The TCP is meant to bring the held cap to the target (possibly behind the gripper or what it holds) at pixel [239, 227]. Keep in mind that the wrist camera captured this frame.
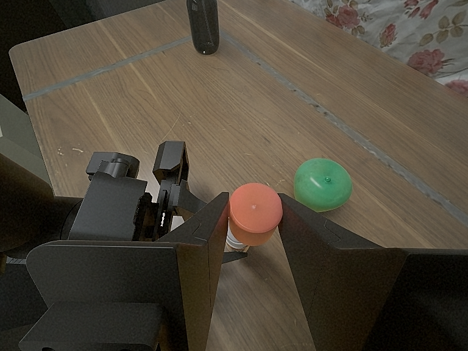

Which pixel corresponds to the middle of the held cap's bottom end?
(251, 222)
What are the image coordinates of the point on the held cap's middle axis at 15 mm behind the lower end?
(254, 212)
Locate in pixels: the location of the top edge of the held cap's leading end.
(250, 201)
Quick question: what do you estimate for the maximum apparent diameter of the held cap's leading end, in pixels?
46
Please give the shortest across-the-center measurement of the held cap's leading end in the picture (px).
44
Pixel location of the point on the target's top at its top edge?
(239, 212)
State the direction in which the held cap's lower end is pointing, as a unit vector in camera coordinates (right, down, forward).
[-0.01, 0.54, 0.84]
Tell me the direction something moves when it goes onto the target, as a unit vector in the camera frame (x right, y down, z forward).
[-0.01, 0.46, 0.89]
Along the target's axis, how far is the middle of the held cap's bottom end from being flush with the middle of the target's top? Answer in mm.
Hard to tell when looking along the axis: probably 31 to 48 mm. A side view would settle it.
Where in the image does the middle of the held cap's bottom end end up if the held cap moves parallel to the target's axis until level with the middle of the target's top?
(247, 233)
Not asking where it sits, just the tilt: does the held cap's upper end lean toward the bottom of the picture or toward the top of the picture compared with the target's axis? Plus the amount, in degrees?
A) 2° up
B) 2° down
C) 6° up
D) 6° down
C
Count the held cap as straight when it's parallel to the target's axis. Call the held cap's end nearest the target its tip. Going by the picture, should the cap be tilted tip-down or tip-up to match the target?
tip-up
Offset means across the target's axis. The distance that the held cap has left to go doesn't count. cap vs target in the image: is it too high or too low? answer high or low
low
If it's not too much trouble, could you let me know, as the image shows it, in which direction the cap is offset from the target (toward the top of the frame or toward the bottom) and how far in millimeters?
Toward the bottom of the frame, 4 mm
